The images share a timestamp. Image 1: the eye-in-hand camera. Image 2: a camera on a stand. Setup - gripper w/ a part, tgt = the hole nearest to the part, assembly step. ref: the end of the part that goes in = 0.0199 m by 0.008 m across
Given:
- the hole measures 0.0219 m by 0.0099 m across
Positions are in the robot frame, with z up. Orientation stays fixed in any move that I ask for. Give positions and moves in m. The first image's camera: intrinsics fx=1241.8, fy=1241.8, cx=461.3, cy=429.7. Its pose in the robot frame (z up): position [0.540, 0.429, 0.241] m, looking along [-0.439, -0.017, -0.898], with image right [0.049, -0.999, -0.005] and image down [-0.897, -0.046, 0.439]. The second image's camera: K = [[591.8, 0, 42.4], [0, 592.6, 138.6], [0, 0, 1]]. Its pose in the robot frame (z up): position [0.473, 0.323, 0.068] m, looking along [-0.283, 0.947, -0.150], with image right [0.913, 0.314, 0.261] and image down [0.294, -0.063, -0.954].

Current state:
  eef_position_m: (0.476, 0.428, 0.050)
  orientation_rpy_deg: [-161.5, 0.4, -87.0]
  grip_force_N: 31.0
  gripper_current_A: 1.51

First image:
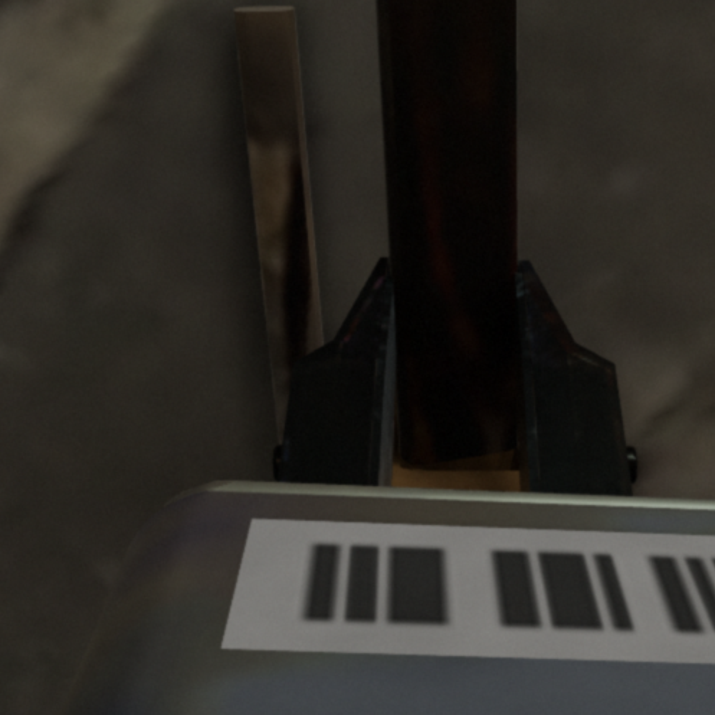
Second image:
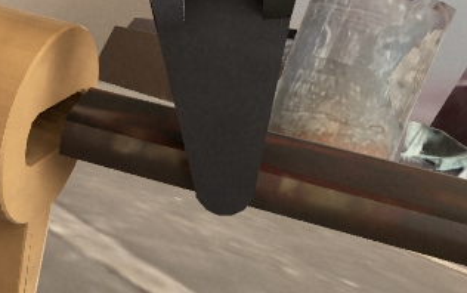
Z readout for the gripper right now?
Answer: 0.050 m

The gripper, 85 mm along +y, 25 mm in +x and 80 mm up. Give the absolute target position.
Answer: (0.501, 0.513, 0.130)

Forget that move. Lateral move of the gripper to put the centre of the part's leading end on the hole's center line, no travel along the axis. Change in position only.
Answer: (0.000, -0.002, -0.002)
